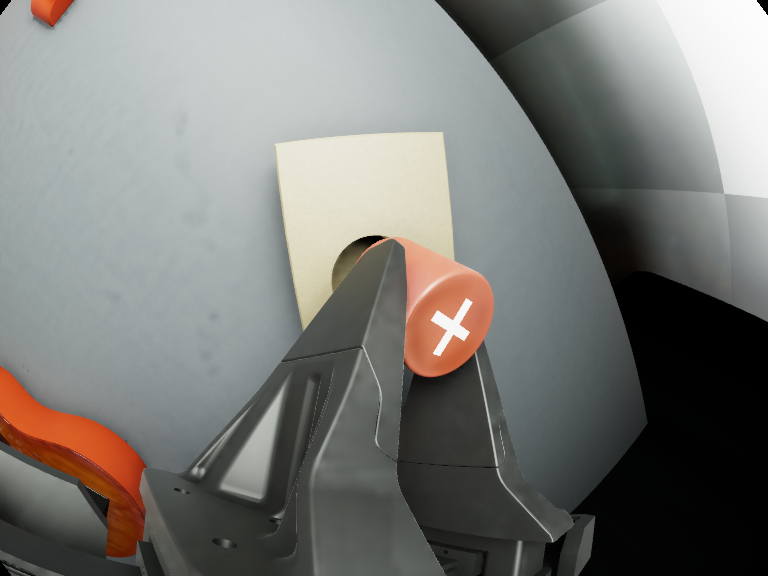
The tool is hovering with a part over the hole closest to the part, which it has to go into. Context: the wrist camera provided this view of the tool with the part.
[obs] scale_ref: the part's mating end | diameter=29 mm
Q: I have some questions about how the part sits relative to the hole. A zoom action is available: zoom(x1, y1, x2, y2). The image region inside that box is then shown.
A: zoom(270, 140, 500, 370)
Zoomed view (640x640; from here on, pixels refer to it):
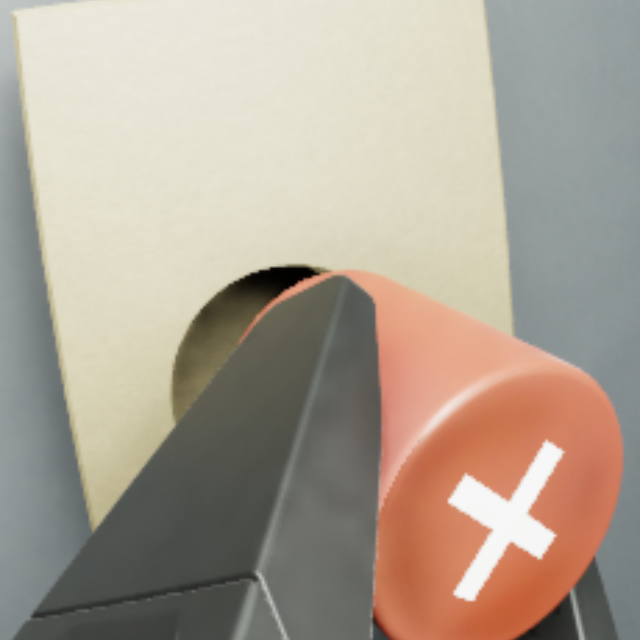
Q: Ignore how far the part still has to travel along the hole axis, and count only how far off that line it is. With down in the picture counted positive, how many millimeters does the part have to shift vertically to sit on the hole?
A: 1.8 mm
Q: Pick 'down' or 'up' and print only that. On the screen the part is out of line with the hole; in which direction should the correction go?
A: down
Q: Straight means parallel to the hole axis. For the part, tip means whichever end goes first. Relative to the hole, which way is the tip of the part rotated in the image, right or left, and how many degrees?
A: Left, 12 degrees
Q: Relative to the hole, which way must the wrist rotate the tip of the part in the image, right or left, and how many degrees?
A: Right, 12 degrees
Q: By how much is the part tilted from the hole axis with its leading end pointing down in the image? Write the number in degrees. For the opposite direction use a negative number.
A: -9
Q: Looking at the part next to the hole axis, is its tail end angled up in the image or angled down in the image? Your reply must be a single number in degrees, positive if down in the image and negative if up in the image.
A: 9
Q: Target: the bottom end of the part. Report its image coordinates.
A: (333, 393)
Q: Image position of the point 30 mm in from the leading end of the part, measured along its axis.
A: (501, 510)
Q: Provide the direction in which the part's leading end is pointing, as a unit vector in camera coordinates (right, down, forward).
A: [-0.48, -0.36, 0.80]
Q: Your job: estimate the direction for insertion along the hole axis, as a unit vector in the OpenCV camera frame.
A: [-0.29, -0.23, 0.93]
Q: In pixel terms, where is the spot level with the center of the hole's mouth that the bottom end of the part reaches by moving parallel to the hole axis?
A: (307, 375)
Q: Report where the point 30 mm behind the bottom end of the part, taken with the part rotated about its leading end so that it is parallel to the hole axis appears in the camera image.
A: (443, 469)
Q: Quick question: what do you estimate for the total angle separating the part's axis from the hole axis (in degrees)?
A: 15 degrees
